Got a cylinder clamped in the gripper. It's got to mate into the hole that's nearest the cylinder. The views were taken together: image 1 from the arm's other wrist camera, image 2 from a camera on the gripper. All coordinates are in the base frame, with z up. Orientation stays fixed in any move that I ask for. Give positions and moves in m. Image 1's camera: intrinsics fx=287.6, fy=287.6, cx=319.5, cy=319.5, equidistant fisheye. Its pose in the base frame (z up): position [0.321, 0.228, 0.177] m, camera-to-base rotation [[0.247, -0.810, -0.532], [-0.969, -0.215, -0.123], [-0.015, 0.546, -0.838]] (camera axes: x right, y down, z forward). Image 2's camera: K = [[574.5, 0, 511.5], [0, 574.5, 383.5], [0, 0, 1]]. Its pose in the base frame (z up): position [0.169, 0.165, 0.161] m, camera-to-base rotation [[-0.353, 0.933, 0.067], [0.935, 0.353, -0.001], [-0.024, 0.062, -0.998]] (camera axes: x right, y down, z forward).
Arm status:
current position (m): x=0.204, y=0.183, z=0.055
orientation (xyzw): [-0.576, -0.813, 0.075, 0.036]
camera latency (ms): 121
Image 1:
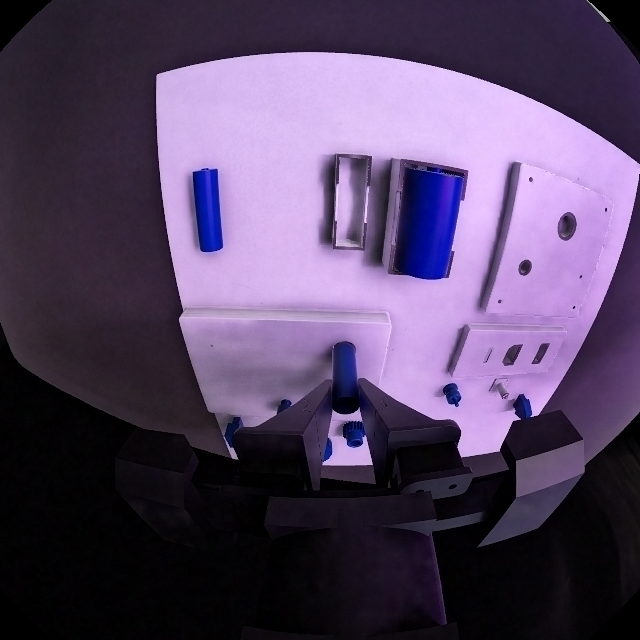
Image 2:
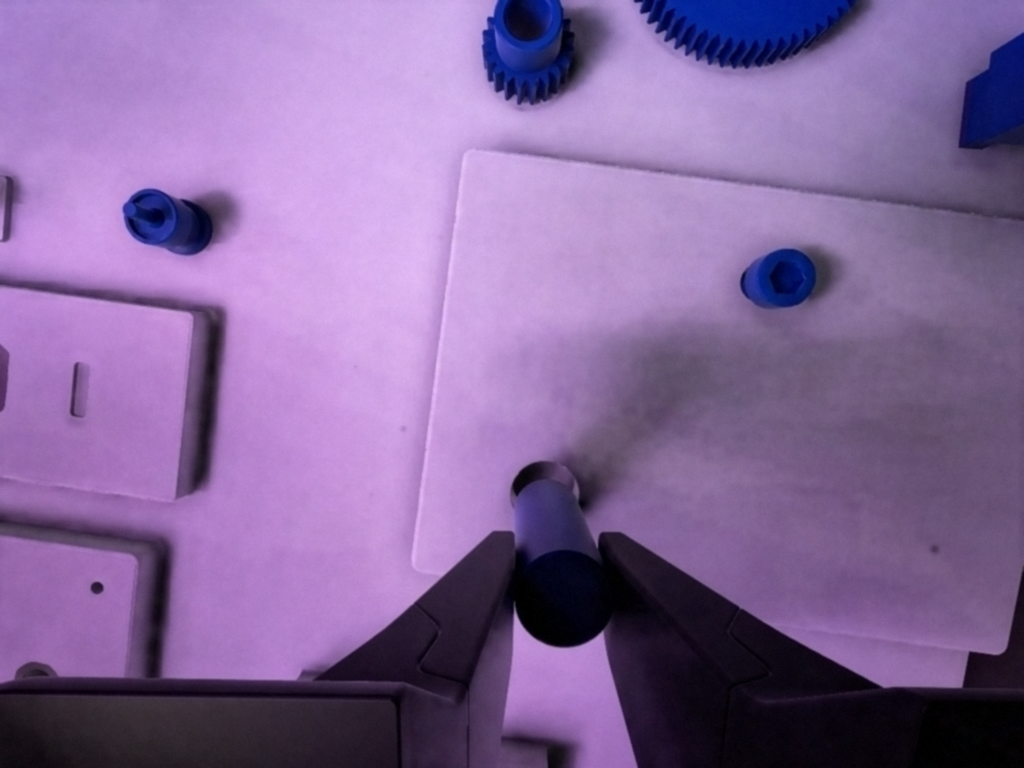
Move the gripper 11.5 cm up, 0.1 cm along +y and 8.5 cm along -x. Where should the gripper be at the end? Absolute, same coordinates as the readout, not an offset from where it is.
x=0.119, y=0.184, z=0.170
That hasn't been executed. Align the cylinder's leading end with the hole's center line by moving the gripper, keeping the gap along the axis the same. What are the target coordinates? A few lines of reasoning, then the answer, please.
Now at x=0.204, y=0.183, z=0.055
Move by x=-0.003, y=-0.001, z=0.000
x: 0.204 - 0.003 = 0.201
y: 0.183 - 0.001 = 0.182
z: 0.055 + 0.000 = 0.055
Answer: x=0.201, y=0.182, z=0.055
